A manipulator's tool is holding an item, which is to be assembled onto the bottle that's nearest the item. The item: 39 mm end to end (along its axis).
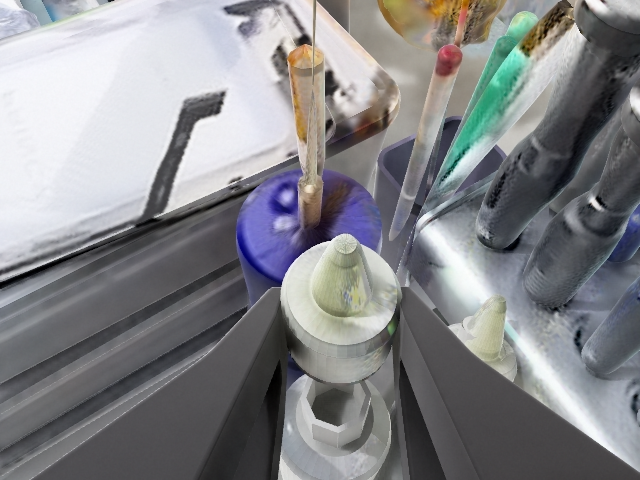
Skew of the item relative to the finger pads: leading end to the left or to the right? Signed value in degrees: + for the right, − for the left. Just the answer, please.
-1
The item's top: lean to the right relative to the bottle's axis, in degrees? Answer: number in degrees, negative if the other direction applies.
0
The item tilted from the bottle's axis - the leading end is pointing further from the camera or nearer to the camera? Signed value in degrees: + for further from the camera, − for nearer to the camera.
1
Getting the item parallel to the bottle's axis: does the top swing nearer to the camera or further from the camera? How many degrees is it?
further, 1°
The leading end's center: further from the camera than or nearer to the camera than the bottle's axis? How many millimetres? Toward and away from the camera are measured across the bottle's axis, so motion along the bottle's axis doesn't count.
further, 4 mm
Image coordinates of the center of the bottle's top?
x=335, y=396
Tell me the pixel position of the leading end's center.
x=337, y=333
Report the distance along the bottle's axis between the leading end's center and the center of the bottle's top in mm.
33 mm
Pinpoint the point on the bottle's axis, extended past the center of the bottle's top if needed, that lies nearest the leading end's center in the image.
x=337, y=350
